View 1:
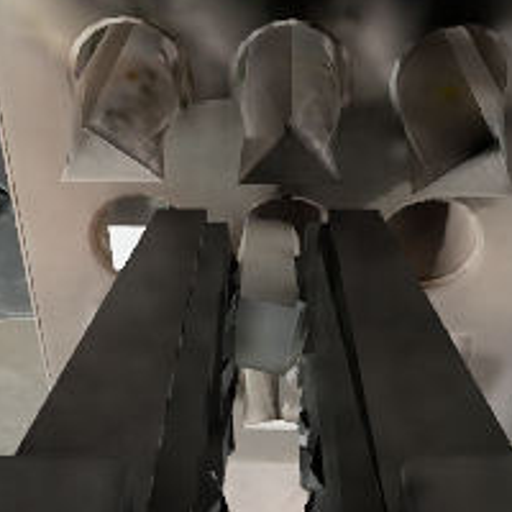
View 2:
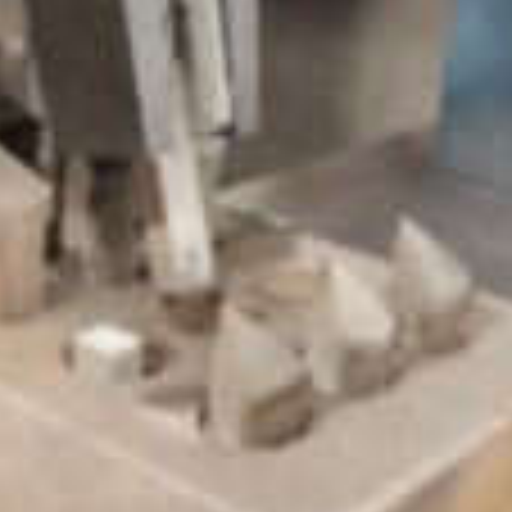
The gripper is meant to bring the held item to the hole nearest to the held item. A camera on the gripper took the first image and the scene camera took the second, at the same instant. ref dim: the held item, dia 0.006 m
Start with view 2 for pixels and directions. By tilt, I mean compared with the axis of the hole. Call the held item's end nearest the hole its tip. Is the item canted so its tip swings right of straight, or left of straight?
Right
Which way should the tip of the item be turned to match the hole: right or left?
Left
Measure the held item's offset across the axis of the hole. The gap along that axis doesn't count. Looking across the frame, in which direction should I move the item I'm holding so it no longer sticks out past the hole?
To the right.
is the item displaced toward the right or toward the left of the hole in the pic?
toward the left
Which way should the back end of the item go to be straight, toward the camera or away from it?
Toward the camera, by 12.2°.
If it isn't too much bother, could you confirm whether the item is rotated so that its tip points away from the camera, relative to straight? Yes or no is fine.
No
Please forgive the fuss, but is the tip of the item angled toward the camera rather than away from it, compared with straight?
Yes
